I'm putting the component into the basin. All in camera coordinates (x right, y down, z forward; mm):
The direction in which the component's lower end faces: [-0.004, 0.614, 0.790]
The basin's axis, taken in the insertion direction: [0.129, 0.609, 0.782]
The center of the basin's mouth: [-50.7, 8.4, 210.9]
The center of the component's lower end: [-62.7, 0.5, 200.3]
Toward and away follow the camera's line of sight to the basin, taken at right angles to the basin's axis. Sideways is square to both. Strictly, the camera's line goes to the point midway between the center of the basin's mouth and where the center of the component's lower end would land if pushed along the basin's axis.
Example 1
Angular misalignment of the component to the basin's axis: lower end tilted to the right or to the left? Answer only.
Left

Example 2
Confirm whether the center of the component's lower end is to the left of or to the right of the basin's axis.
Left

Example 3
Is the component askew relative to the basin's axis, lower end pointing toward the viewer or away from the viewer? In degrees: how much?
4.1 deg away
